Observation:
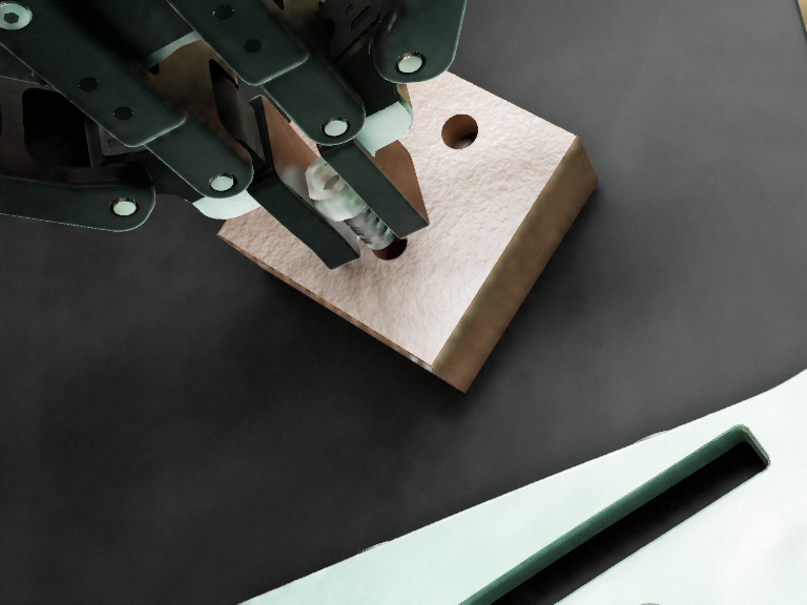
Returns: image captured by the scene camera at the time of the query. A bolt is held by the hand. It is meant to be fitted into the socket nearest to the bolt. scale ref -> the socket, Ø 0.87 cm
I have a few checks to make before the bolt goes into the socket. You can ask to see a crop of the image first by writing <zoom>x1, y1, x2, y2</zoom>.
<zoom>290, 150, 470, 330</zoom>
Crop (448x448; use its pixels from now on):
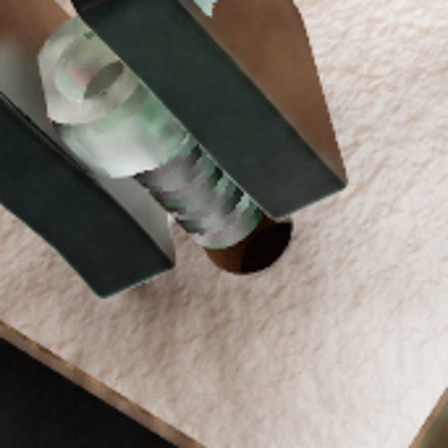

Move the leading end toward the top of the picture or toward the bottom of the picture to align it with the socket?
Up

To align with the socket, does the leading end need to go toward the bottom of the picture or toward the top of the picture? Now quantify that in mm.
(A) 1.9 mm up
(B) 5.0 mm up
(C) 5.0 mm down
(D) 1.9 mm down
A

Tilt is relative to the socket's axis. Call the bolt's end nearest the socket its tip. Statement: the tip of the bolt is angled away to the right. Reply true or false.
true

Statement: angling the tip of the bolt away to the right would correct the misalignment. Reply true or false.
false

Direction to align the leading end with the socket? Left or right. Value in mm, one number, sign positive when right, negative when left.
-1.7

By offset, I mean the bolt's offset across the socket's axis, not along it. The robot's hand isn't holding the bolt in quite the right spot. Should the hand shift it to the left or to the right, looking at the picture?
It should shift it to the left.

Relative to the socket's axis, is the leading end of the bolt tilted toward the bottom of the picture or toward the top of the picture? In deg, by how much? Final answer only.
Down, 11.0°

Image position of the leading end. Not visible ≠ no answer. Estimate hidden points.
[225, 208]

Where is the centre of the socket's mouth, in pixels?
[246, 228]

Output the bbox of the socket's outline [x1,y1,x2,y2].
[201, 182, 293, 274]

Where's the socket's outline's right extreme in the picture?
[293, 224]

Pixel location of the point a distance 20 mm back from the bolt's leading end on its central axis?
[118, 94]

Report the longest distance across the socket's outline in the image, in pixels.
97 px

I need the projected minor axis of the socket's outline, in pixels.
87 px

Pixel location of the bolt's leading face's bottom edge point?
[221, 248]

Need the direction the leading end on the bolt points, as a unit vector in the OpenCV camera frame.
[0.43, 0.42, 0.80]

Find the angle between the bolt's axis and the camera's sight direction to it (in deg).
40.0°

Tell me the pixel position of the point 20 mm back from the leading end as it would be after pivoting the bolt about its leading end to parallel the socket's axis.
[148, 132]

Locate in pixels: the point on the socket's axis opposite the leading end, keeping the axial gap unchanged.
[207, 189]

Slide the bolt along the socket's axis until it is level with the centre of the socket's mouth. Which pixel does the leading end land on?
[264, 247]

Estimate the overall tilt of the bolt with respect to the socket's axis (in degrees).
13.9°
